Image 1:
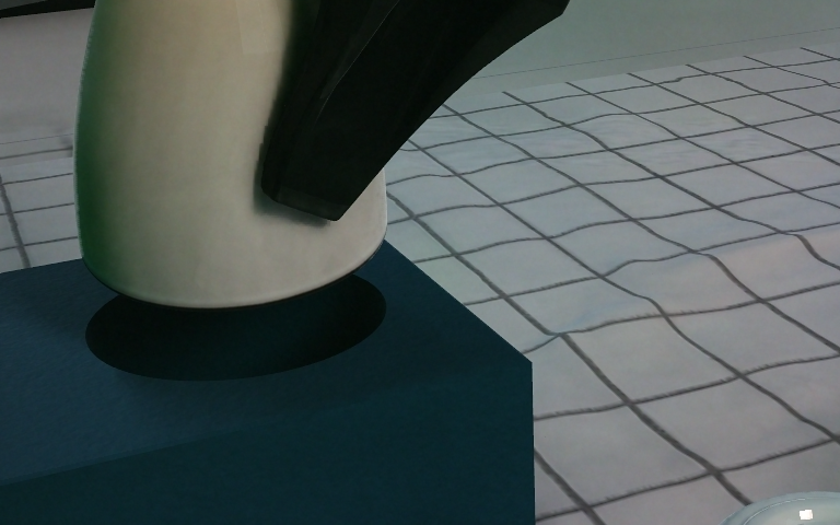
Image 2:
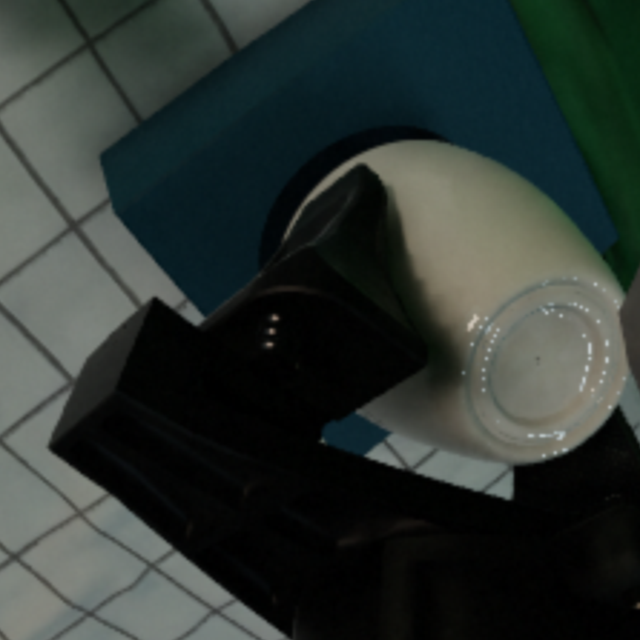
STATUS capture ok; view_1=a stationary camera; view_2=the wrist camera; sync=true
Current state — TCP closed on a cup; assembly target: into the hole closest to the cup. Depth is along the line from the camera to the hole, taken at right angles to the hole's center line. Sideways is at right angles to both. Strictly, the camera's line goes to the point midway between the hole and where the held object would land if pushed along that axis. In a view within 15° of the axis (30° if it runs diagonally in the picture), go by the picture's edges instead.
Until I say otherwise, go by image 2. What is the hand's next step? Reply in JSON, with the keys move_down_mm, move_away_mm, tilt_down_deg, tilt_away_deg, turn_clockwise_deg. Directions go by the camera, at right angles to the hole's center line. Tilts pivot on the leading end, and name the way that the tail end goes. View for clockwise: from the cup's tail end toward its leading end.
{"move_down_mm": -0.4, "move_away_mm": 3.2, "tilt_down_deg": 4, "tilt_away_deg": 11, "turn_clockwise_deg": 0}
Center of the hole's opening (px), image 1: (237, 315)
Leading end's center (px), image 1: (235, 230)
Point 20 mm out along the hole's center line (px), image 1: (229, 242)
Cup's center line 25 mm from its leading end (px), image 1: (227, 141)
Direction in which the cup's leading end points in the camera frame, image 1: [0.00, 0.84, 0.54]
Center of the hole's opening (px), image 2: (381, 246)
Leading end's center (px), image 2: (408, 274)
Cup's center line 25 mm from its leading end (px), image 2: (445, 298)
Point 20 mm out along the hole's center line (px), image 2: (410, 273)
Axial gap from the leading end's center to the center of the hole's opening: 24.0 mm
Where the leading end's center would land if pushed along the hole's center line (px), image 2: (373, 241)
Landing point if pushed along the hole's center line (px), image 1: (244, 318)
